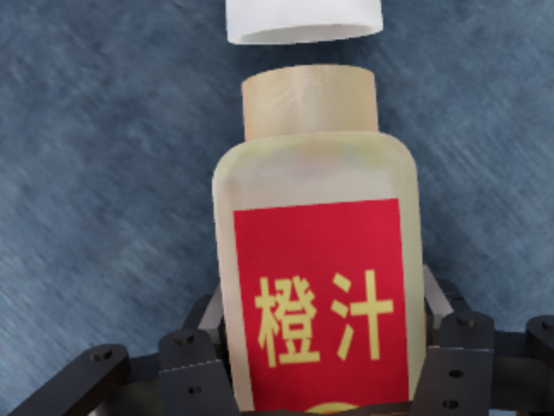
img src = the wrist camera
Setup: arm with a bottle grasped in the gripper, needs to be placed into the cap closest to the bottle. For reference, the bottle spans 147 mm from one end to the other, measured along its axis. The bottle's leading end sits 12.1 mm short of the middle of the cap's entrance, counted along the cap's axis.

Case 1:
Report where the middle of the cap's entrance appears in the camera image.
(305, 34)
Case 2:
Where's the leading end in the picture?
(308, 81)
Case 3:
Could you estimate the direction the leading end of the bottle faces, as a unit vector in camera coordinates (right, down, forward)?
[-0.07, -0.99, -0.12]
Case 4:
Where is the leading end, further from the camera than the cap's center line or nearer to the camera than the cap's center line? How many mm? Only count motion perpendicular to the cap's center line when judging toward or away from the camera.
Can't tell exactly from this view: probably between 1 mm further and 17 mm further. A closer look or another angle would help.
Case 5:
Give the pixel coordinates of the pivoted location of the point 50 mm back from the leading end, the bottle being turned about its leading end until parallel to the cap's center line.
(322, 260)
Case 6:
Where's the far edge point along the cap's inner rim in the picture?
(305, 41)
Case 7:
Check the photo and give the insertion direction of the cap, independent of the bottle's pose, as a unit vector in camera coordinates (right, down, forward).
[-0.07, -0.95, -0.31]
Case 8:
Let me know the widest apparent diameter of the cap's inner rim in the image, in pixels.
139 px
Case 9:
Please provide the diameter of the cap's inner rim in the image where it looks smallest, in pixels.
16 px
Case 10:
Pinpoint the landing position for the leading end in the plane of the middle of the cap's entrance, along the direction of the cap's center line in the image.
(304, 36)
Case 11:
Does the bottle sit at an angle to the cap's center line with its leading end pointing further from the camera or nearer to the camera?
Further
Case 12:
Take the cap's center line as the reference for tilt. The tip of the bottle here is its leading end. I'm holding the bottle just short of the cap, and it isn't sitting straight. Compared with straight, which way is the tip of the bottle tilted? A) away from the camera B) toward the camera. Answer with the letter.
A
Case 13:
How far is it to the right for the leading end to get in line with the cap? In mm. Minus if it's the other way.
0
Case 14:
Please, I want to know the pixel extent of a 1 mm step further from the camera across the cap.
0.5
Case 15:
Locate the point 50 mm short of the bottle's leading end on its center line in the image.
(322, 268)
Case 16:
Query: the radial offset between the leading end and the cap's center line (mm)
5 mm
